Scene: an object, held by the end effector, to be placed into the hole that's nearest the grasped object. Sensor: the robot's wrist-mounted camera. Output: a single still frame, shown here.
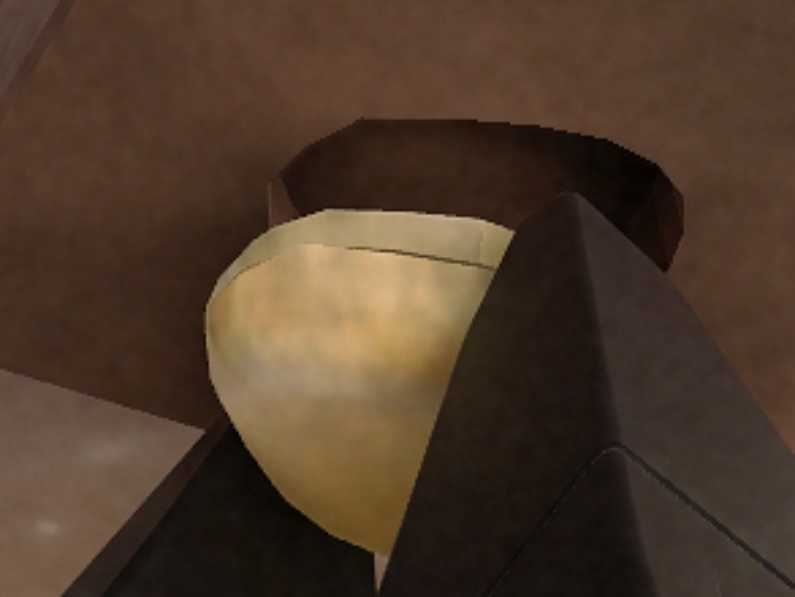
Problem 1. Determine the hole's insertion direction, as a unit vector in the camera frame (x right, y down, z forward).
[-0.07, -0.73, 0.68]
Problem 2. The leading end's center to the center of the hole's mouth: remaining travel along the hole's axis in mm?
6.6 mm
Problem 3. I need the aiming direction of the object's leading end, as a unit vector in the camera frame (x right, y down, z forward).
[0.04, -0.64, 0.76]
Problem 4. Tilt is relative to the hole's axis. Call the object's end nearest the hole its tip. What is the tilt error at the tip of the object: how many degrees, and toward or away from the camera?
7° away from the camera
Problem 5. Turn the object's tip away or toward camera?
toward
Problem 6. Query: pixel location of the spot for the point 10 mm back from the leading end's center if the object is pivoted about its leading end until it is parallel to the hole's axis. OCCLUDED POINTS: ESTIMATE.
[428, 460]
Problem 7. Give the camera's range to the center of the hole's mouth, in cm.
9.4 cm
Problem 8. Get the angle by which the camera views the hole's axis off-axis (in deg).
49
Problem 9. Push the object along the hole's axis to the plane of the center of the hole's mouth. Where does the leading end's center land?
[413, 257]
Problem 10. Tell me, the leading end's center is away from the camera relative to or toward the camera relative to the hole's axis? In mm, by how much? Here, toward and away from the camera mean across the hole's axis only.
0.4 mm away
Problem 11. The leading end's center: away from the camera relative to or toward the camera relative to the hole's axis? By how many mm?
0.4 mm away
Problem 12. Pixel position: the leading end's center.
[419, 332]
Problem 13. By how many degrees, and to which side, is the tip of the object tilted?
6° to the right
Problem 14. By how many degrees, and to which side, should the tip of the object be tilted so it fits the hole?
6° to the left
